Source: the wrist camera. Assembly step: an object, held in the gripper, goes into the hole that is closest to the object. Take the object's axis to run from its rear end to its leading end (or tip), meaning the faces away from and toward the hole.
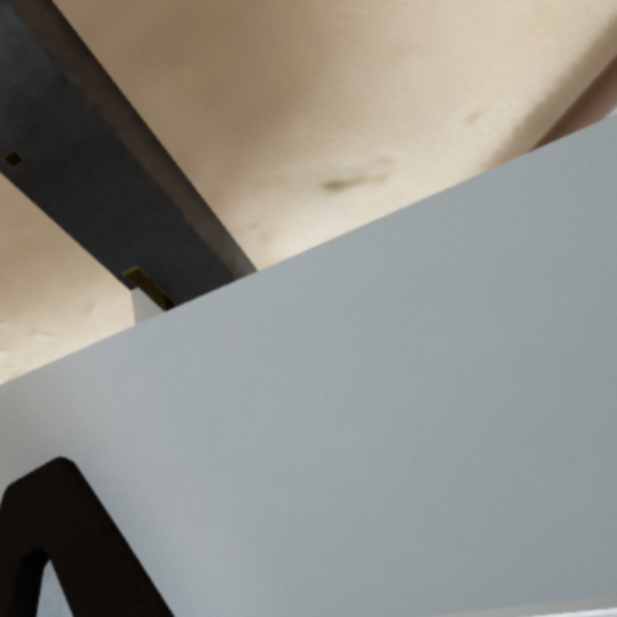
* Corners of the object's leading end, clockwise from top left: (130, 290), (138, 287), (177, 323), (170, 326)
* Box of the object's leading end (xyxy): [130, 287, 177, 326]
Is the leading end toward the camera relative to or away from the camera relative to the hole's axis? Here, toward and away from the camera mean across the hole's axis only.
Away
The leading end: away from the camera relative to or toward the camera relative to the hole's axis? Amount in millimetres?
Away, 4 mm
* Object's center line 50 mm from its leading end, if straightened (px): (185, 465)
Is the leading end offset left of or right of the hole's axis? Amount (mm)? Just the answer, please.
Left, 1 mm
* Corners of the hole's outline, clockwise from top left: (124, 275), (138, 268), (180, 309), (167, 315)
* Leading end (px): (154, 307)
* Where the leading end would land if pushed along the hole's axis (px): (153, 301)
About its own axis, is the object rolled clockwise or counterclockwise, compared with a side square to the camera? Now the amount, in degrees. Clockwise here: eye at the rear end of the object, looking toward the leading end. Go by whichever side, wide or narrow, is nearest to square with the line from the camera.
Counterclockwise, 24.6 deg
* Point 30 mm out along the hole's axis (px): (170, 378)
